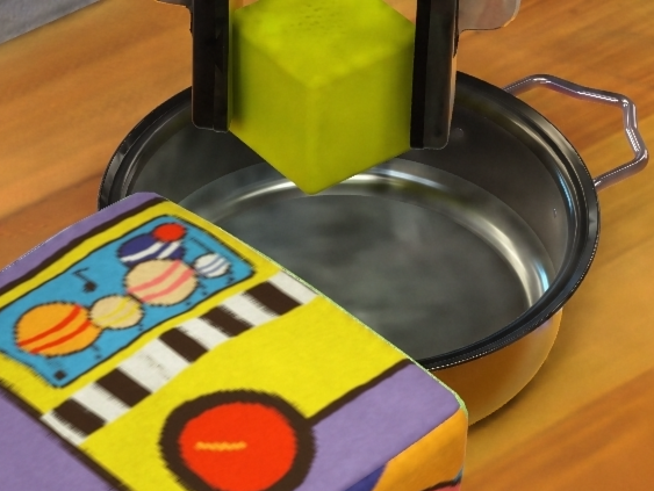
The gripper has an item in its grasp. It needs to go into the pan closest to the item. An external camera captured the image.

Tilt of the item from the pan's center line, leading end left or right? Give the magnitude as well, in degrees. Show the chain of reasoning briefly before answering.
Leading end at (322, 138)
20 mm back along its center line: (324, 58)
If it were straight, that would be at (324, 59)
The difference has a component of 0.1 px left
At about 5.07 px/mm, that's 0.1 / 5.07 = 0.0 mm
Its back end leans asin(0.0 / 20) = 0° that way
So: 0°
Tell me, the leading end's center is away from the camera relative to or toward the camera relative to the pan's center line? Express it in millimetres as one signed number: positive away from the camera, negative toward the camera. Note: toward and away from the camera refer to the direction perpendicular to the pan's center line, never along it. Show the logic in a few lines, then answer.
Leading end at (322, 138), pan at (348, 204)
Gap along the axis ≈ 6.4 mm
Pushed straight in, it lands at (322, 163)
Its miss has a component of 40.2 px away from the camera
Scale that way ≈ 3.17 px/mm
Offset = 40.2 / 3.17 = 12.7 mm
So: 12.7
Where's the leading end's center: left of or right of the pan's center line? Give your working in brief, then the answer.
Leading end at (322, 138), pan at (348, 204)
Gap along the axis ≈ 6.4 mm
Pushed straight in, it lands at (322, 163)
Its miss has a component of 27.7 px left
Scale that way ≈ 4.97 px/mm
Offset = 27.7 / 4.97 = 5.6 mm
So: left
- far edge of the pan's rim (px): (351, 57)
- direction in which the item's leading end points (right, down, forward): [-0.01, 0.76, 0.65]
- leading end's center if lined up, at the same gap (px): (349, 179)
